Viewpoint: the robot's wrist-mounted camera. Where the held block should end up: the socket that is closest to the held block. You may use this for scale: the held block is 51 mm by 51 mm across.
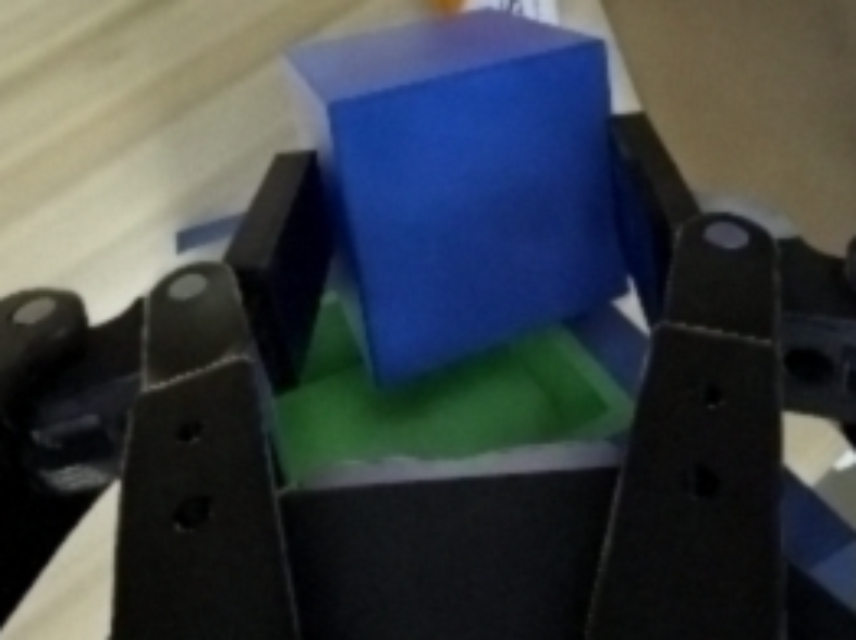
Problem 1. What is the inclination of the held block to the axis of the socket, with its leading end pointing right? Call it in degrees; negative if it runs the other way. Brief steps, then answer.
Leading end at (461, 276)
50 mm back along its center line: (427, 48)
If it were straight, that would be at (430, 52)
The difference has a component of 1.0 px left
At about 5.07 px/mm, that's 1.0 / 5.07 = 0.2 mm
Its tail end leans asin(0.2 / 50) = 0° that way
Answer: 0

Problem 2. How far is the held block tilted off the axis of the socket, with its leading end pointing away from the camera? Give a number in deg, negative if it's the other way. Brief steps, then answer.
Leading end at (461, 276)
50 mm back along its center line: (427, 48)
If it were straight, that would be at (430, 52)
The difference has a component of 5.0 px farther from the camera
At about 1.51 px/mm, that's 5.0 / 1.51 = 3.3 mm
Its tail end leans asin(3.3 / 50) = 4° that way, so its leading end points closer to the camera
Answer: -4

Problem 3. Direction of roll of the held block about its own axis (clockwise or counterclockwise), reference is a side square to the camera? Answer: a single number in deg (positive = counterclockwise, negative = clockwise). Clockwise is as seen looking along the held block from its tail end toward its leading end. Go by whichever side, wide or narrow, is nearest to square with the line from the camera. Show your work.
Across its leading end, its midline runs from (344, 315) to (565, 240)
Square to the camera, that would run from (341, 295) to (579, 257)
So it's rolled about 17° counterclockwise
Answer: 17

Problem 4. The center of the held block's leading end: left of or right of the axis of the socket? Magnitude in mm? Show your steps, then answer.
Leading end at (461, 276), socket at (404, 368)
Gap along the axis ≈ 7.5 mm
Pushed straight in, it lands at (465, 306)
Its miss has a component of 69.4 px right
Scale that way ≈ 4.93 px/mm
Offset = 69.4 / 4.93 = 14.1 mm
Answer: 14.1 mm right

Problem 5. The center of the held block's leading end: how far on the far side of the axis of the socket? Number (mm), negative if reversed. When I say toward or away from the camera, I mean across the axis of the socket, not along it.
15.0

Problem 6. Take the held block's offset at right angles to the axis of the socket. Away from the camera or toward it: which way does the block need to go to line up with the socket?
toward

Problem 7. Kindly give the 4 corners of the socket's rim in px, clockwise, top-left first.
(238, 335), (476, 251), (612, 410), (284, 565)

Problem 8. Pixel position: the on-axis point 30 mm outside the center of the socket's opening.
(381, 230)

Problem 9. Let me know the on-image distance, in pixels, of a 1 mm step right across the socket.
5.2

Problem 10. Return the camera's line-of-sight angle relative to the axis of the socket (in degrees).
50
